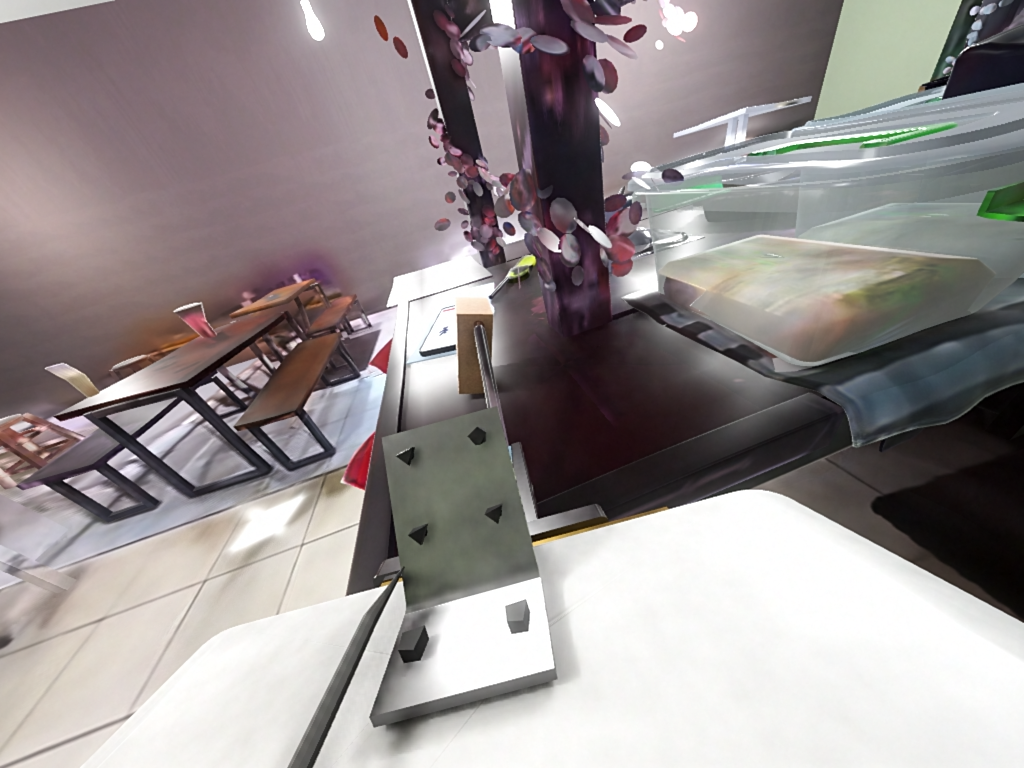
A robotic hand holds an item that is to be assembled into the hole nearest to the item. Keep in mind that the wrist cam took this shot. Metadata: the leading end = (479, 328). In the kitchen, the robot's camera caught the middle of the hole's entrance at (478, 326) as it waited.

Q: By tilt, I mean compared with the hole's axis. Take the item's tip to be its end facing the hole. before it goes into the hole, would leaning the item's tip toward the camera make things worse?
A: yes
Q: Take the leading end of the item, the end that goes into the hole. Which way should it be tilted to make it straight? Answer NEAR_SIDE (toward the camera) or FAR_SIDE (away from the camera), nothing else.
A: FAR_SIDE
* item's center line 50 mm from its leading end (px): (488, 377)
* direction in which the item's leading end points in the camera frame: [-0.20, -0.82, 0.54]
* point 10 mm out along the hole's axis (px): (479, 330)
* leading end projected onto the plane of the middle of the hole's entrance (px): (478, 325)
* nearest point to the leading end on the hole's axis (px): (479, 328)
